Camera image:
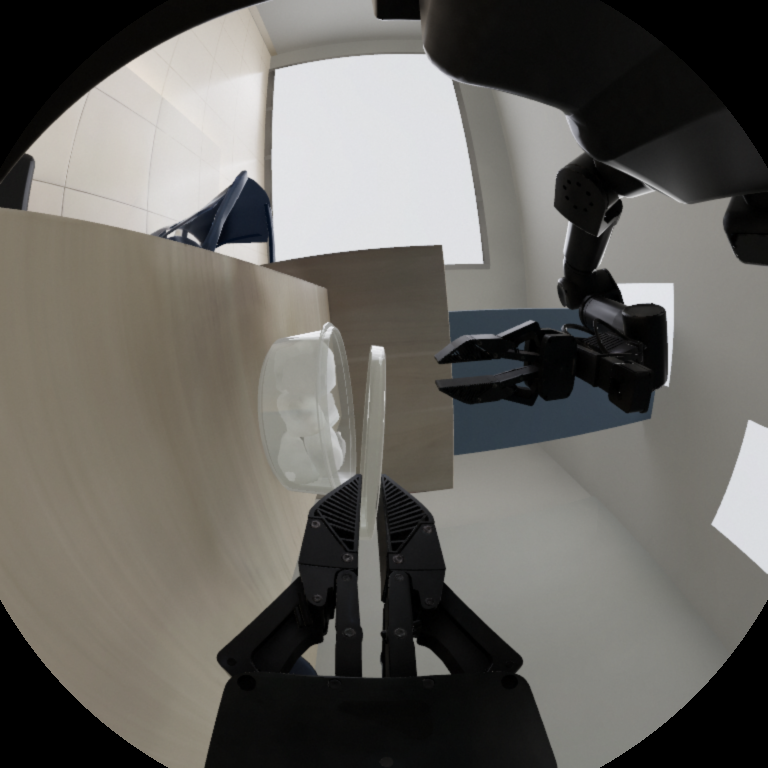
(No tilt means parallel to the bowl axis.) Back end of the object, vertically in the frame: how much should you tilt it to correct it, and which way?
9°, up
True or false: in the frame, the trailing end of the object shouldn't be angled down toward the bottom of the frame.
True
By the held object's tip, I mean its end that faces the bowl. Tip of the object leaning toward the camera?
Yes
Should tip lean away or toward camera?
away
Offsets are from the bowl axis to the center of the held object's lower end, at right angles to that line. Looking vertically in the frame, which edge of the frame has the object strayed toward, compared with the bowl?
The bottom edge
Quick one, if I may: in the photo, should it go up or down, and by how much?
Up, 26.2 mm
